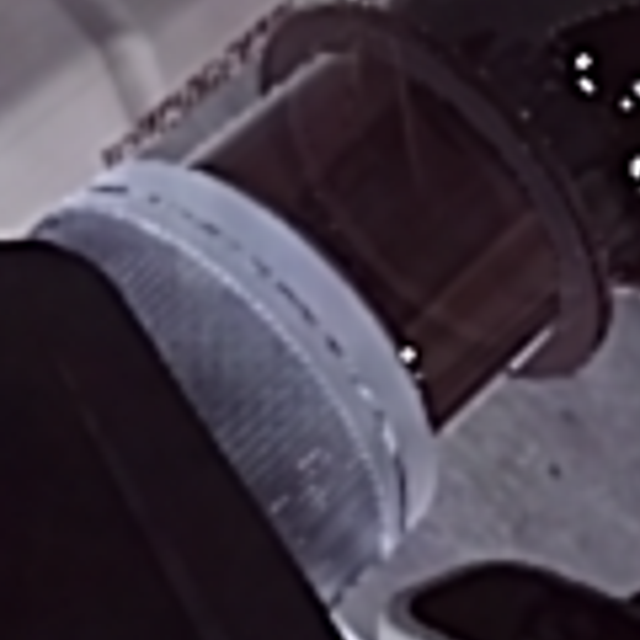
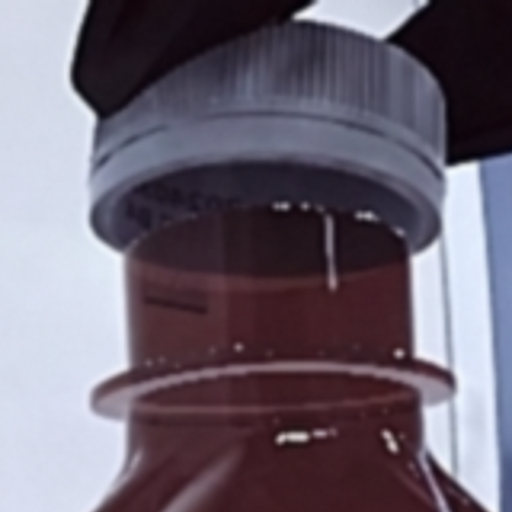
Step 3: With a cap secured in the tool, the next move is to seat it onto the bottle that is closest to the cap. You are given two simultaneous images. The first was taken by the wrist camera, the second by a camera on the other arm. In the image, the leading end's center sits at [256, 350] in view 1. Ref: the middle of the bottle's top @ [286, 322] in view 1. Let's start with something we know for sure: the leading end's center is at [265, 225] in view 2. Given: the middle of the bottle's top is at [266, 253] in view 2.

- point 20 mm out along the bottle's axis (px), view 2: [259, 80]
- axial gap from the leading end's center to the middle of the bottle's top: 2.9 mm
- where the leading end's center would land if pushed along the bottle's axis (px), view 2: [266, 252]
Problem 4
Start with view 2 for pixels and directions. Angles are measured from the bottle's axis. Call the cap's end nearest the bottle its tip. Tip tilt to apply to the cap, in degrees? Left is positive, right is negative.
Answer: -4°
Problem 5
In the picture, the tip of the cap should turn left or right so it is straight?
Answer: right
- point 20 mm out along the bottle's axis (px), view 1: [61, 520]
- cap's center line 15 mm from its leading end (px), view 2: [271, 98]
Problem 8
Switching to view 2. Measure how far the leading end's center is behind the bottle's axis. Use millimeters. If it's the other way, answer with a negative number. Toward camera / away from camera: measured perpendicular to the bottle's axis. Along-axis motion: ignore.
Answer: -0.1
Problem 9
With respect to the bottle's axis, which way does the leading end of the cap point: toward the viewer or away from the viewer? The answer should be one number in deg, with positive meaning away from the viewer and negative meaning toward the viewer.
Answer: -2
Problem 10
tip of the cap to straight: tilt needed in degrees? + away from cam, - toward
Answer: +2°
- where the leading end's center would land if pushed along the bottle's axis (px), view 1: [287, 323]
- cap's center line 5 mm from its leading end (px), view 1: [203, 399]
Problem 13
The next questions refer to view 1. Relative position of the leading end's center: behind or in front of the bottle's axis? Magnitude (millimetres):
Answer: behind, 0.1 mm
